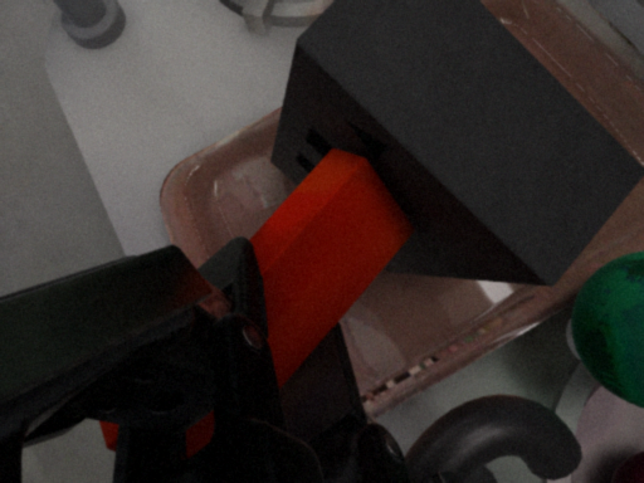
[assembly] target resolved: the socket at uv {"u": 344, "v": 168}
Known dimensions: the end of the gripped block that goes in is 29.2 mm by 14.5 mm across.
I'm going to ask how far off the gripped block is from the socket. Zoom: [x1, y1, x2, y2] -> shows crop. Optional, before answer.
[190, 90, 530, 430]
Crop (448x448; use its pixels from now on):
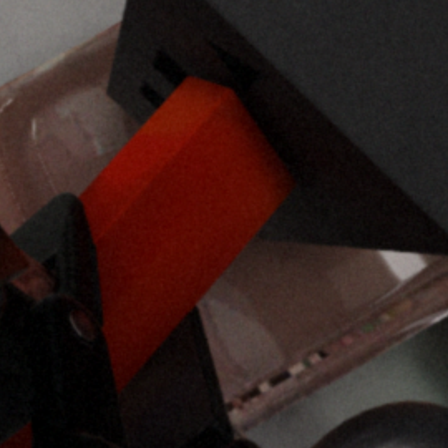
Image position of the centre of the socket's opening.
[204, 102]
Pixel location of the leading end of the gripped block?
[245, 129]
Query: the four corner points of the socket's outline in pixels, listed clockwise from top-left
[159, 46], [262, 144], [244, 152], [150, 64]
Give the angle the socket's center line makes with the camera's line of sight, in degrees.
75
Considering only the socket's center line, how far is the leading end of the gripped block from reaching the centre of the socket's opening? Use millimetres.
2.3 mm
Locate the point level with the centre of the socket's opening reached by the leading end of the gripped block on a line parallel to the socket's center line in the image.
[253, 121]
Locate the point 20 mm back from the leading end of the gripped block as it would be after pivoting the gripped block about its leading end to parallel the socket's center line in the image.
[179, 202]
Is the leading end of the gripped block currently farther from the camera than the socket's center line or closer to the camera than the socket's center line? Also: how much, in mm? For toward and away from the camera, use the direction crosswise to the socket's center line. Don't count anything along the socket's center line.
15.1 mm closer
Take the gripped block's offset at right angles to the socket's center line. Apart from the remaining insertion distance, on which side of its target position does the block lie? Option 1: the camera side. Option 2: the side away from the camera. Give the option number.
1
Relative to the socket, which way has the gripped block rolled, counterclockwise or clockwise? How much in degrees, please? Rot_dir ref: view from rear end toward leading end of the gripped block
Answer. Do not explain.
33° clockwise
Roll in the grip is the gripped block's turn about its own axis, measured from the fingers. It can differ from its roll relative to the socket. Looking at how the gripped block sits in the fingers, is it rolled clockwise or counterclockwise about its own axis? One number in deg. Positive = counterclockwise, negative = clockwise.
-11
